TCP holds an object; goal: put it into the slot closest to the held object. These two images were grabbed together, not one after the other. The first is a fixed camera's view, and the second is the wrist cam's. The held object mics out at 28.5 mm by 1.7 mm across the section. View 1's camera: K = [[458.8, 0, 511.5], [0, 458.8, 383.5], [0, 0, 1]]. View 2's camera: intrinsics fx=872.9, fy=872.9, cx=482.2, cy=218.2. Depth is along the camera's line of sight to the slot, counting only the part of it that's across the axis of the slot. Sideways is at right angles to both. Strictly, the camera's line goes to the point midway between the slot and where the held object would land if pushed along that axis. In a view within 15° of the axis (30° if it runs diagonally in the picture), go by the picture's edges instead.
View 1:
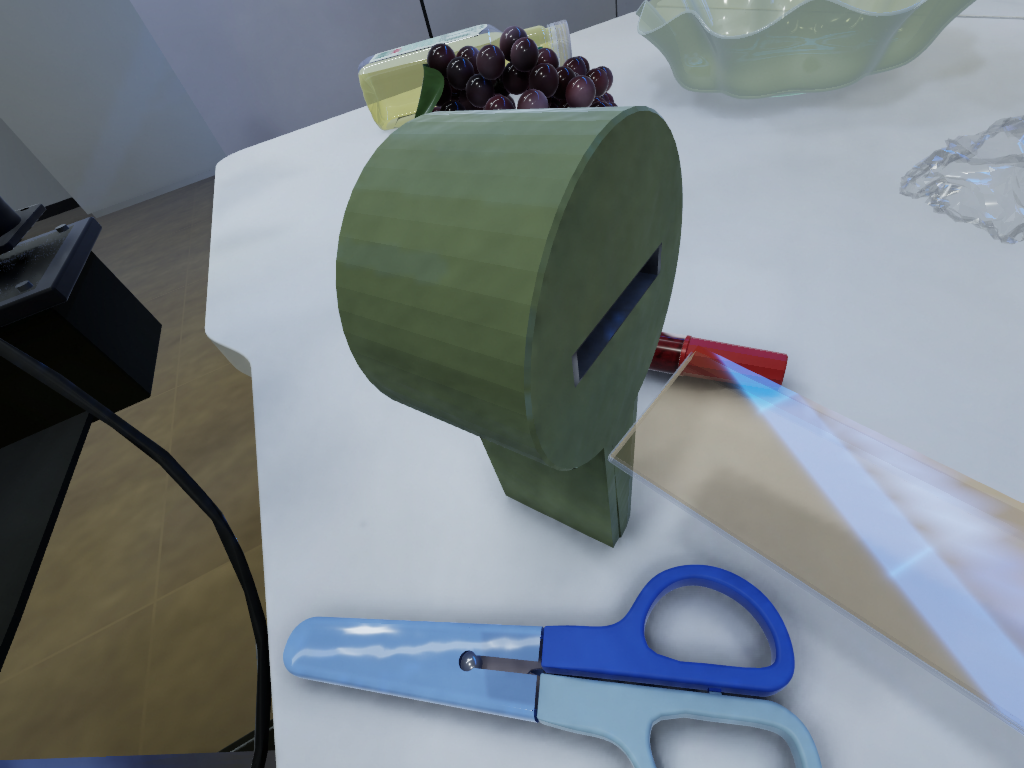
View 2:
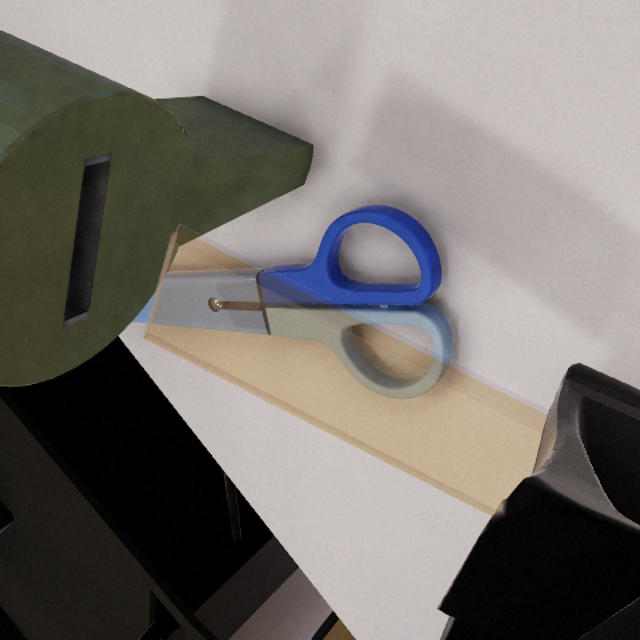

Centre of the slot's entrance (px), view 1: [622, 308]
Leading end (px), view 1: [655, 398]
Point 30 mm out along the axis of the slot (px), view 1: [825, 350]
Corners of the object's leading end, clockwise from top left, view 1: [696, 344], [694, 350], [607, 460], [608, 455]
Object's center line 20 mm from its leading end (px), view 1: [774, 465]
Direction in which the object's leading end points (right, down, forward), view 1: [-0.76, -0.49, 0.43]
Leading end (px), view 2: [159, 282]
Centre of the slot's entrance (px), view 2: [86, 242]
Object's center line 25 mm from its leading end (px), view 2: [270, 338]
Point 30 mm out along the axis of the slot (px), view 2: [214, 309]
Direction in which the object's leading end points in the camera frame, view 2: [-0.89, -0.45, 0.04]
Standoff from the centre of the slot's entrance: 9.3 mm
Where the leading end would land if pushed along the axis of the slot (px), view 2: [123, 263]
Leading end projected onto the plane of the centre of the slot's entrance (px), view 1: [604, 383]

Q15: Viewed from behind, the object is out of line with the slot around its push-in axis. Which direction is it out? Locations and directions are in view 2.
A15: Counterclockwise

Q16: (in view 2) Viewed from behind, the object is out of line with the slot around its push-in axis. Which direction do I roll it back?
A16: Clockwise

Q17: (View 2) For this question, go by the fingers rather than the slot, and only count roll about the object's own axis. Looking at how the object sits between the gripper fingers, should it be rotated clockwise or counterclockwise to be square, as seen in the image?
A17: Clockwise

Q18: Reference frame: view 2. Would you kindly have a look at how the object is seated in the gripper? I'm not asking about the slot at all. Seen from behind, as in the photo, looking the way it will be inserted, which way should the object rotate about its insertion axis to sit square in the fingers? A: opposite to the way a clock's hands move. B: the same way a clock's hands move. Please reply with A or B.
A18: B

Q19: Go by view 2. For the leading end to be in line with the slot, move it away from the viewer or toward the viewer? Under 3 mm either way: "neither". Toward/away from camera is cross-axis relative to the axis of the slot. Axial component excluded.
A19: Toward

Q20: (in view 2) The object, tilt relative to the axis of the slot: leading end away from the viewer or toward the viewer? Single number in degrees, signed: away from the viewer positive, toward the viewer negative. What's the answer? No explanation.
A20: -13

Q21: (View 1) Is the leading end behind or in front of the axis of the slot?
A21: Behind

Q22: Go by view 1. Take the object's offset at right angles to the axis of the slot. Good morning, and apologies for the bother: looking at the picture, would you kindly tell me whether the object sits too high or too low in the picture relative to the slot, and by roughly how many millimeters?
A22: Too low, by 13.4 mm

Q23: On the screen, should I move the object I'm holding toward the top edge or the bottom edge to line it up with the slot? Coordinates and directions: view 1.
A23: top
